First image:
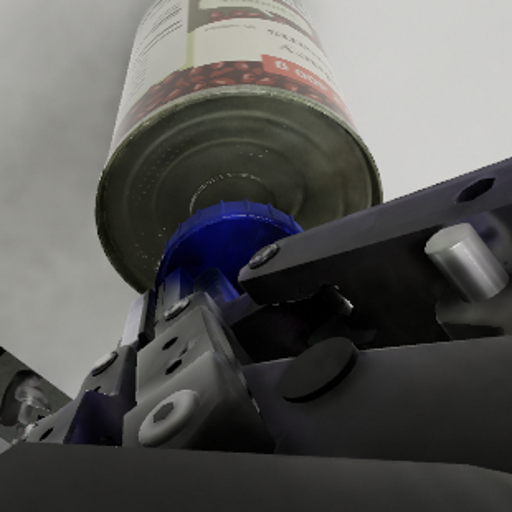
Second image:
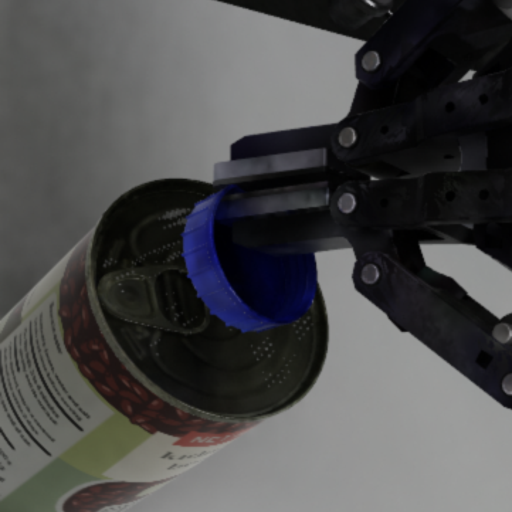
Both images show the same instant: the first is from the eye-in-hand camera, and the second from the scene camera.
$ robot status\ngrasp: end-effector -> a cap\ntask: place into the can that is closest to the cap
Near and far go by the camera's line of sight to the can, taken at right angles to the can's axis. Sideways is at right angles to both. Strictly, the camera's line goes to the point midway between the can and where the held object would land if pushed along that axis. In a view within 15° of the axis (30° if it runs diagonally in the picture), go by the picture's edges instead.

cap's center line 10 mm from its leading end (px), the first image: (239, 290)
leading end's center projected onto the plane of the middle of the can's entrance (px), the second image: (206, 288)
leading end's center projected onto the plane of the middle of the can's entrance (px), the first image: (235, 234)
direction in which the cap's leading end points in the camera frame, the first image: [0.11, -0.42, 0.90]
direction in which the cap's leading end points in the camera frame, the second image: [-0.84, 0.24, 0.48]

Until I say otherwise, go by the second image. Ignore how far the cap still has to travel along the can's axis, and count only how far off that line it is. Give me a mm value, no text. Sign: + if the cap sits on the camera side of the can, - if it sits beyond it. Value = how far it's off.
1

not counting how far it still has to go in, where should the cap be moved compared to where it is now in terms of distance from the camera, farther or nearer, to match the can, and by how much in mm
farther, 1 mm

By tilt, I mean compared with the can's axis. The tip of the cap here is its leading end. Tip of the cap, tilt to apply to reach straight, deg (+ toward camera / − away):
-5.6°

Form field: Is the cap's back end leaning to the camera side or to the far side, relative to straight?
The back end leans 5.6° to the far side.
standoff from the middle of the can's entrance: 15 mm
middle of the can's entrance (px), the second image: (218, 296)
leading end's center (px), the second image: (235, 264)
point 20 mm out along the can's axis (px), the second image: (256, 265)
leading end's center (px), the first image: (237, 271)
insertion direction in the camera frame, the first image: [0.08, -0.63, 0.77]
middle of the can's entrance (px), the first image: (235, 222)

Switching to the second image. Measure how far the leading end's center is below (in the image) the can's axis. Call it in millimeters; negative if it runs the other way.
-4

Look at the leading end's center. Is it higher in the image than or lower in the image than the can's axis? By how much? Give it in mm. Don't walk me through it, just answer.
4 mm higher
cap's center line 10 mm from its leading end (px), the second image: (262, 254)

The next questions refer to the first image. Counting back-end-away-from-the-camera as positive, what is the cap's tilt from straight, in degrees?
-14.4 degrees
